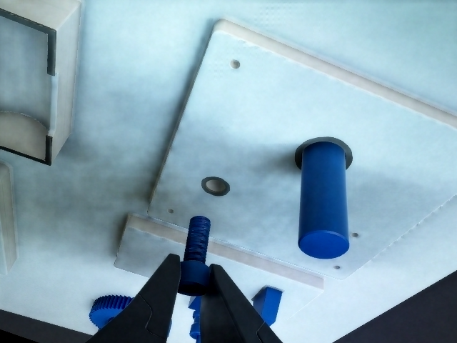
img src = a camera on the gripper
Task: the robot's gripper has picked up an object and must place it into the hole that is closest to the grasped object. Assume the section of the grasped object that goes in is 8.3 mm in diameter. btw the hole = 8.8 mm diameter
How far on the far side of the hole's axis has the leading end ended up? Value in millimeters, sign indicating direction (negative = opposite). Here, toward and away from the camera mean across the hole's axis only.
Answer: -4
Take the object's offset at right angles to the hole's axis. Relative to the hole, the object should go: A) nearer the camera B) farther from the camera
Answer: B
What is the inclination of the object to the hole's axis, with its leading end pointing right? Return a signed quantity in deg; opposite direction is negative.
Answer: -4.2
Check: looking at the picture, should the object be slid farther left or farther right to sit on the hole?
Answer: Farther right
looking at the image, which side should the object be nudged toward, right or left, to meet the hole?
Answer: right
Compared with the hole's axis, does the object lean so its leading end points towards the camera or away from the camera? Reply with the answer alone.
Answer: Towards
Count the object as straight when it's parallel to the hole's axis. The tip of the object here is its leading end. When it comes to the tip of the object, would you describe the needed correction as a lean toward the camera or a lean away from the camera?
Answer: Away
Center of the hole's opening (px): (215, 186)
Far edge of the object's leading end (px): (199, 227)
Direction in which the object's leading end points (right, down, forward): [0.09, -0.77, 0.63]
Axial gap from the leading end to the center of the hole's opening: 23 mm
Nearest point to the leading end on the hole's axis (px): (205, 228)
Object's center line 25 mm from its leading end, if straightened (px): (186, 278)
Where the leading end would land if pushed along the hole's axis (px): (210, 179)
